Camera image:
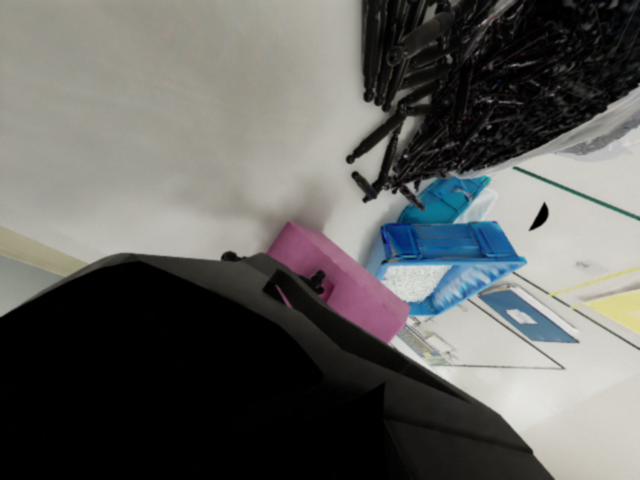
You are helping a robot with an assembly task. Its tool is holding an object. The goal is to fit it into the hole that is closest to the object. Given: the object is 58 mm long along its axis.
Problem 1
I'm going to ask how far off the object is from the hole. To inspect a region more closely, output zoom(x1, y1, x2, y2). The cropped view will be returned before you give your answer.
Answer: zoom(200, 220, 390, 410)
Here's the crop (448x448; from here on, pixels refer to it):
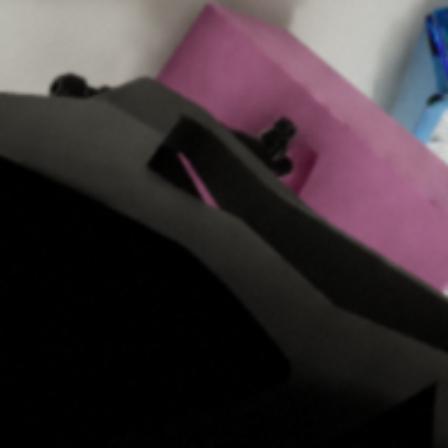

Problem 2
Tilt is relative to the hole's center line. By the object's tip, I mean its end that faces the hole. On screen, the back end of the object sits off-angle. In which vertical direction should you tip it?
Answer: Down

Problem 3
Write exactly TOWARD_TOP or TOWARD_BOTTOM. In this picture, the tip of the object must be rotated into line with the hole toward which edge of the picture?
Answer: TOWARD_TOP
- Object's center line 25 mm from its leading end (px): (208, 140)
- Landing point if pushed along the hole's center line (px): (289, 165)

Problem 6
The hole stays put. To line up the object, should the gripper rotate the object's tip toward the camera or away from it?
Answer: Rotate the tip 9° away from the camera.

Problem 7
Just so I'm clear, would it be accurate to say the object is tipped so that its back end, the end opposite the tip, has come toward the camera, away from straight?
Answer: No
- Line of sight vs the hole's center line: 27°
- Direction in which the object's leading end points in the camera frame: [0.62, 0.38, 0.68]

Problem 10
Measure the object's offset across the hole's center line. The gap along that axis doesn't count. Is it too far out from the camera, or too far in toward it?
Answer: Too far in toward the camera, 2.3 mm.
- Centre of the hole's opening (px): (284, 182)
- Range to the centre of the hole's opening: 12.2 cm
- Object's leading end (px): (285, 166)
